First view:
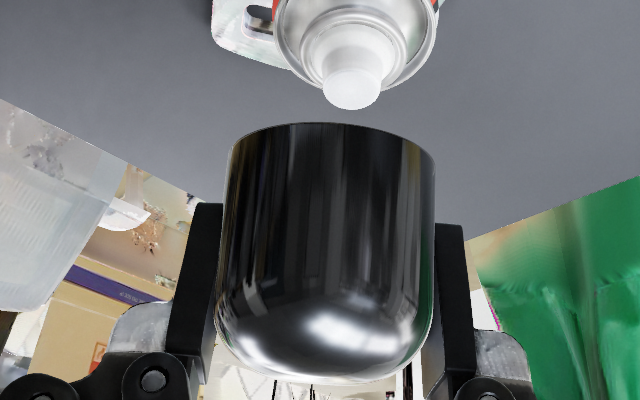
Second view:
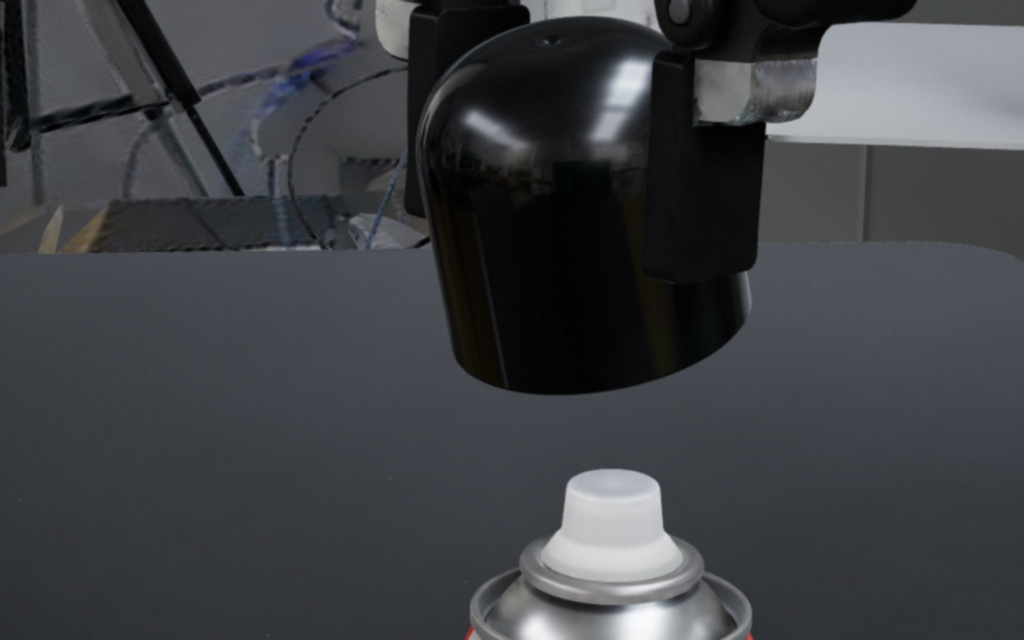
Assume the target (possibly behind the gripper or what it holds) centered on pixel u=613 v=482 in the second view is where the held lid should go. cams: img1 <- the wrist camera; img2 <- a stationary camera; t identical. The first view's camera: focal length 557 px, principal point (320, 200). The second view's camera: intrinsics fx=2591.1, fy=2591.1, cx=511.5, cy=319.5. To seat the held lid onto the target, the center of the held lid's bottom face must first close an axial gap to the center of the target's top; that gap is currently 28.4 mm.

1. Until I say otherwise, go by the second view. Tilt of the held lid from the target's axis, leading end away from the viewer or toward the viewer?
away
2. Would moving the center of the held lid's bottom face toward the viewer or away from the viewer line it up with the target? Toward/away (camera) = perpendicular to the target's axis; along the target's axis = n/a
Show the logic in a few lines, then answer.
The second view: leading end at (600, 321), target at (613, 482)
The first view: leading end at (331, 168), target at (351, 91)
Let g be the gap along the axis, d the offset away from the second view's camera, and s the offset to the right in the second view
s ≈ -2.8 mm
In the second view it looks 27.9 mm out along the axis: 0.95 g + 0.33 d = 27.9
In the first view it looks 19.5 mm out along the axis: 0.71 g - 0.56 d - 0.44 s = 19.5
Solving: g = 28.3 mm, d = 3.2 mm
Answer: toward
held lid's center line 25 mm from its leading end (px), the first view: (324, 263)
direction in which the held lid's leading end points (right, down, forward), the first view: [0.07, -0.94, 0.32]
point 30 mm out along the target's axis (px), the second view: (616, 317)
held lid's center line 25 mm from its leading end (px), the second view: (577, 191)
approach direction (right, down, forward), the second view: [-0.01, 0.96, 0.27]
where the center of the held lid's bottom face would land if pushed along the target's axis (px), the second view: (597, 476)
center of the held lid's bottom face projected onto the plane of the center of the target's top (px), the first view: (336, 88)
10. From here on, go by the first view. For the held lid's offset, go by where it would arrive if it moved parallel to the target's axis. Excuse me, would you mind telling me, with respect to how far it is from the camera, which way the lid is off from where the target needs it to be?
Too near the camera
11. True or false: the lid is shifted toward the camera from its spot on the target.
True
